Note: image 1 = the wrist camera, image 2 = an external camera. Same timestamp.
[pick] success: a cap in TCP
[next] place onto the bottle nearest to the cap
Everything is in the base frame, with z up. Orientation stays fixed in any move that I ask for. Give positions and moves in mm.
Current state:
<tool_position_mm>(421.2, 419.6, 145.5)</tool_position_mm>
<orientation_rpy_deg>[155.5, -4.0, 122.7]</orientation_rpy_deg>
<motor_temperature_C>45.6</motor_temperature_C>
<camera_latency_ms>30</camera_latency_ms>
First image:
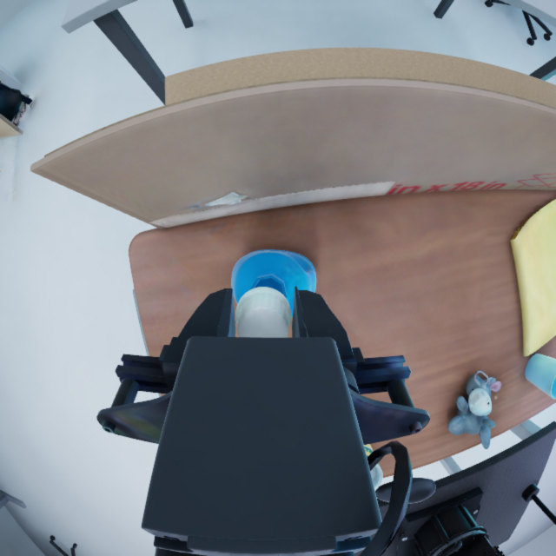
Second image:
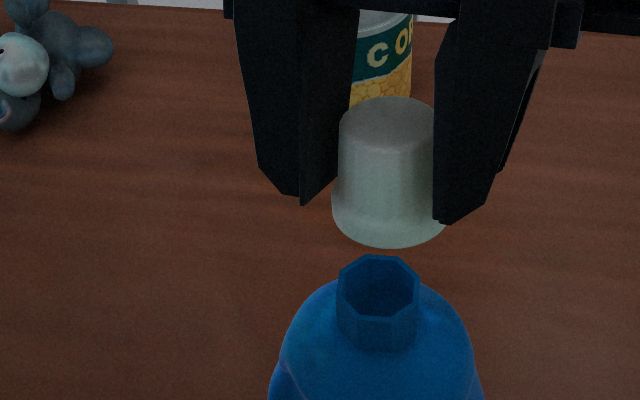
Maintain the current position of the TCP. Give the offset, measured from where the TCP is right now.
(0.0, 0.0, 0.0)
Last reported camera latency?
30 ms
